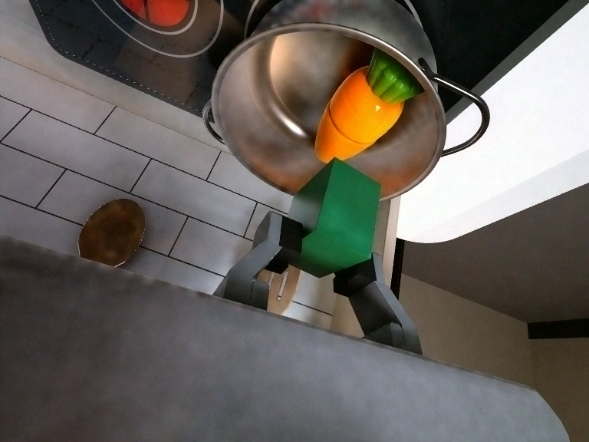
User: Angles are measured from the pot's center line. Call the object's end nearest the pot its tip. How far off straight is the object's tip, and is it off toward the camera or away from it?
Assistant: 3°, away from the camera
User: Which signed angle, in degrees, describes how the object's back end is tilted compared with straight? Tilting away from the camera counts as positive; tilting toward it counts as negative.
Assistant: -3°
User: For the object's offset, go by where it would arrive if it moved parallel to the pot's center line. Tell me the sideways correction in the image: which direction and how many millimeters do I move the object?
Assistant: Left, 13 mm
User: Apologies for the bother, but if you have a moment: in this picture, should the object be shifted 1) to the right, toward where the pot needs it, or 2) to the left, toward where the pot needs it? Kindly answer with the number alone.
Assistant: 2
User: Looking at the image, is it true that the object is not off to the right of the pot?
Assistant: No
